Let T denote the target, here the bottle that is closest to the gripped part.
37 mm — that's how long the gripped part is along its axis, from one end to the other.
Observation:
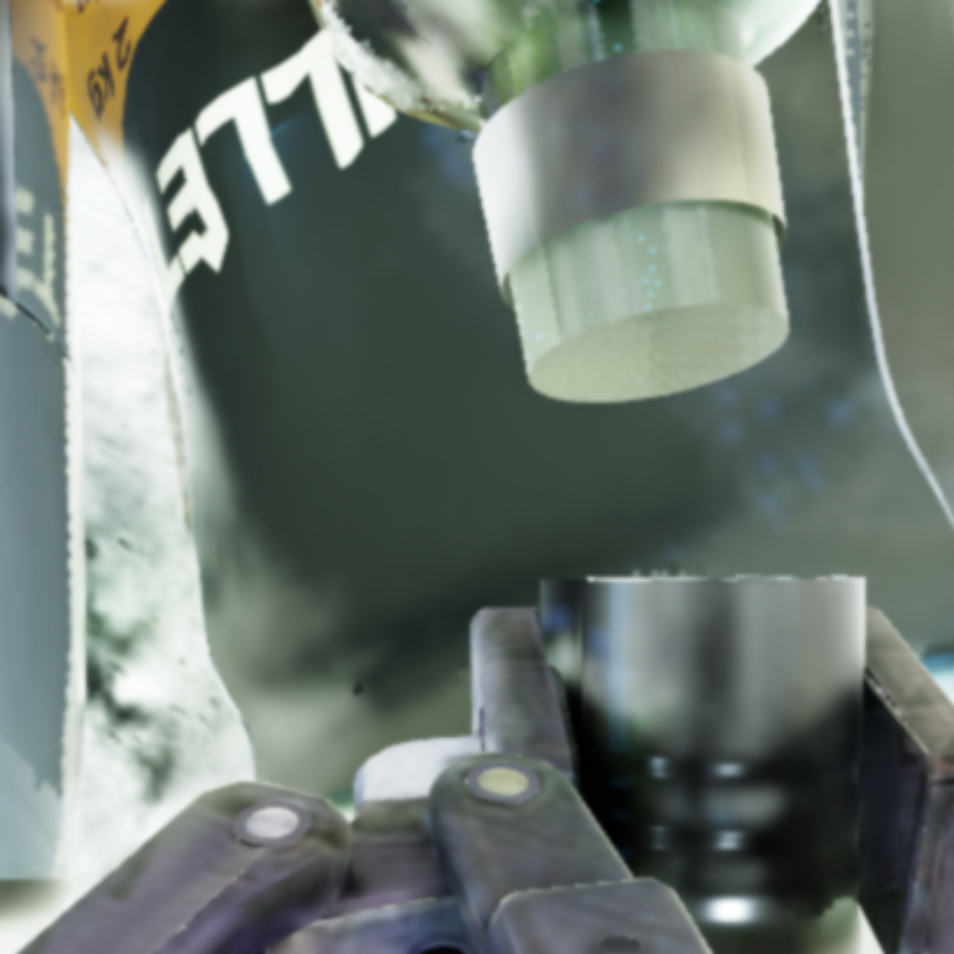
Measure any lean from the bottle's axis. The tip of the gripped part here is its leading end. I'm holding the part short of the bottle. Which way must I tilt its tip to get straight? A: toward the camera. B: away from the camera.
B

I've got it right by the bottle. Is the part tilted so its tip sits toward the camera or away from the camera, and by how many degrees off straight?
Tip toward the camera, 11°

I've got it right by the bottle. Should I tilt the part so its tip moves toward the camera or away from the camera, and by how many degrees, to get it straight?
Tip away from the camera, 11°

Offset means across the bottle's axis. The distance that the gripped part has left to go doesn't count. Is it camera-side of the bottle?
Yes.

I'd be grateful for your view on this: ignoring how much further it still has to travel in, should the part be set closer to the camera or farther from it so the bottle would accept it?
farther

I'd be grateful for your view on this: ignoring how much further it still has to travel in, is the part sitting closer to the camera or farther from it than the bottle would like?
closer

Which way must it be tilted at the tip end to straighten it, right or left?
left

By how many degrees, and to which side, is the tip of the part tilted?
10° to the right

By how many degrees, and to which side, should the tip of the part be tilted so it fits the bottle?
10° to the left
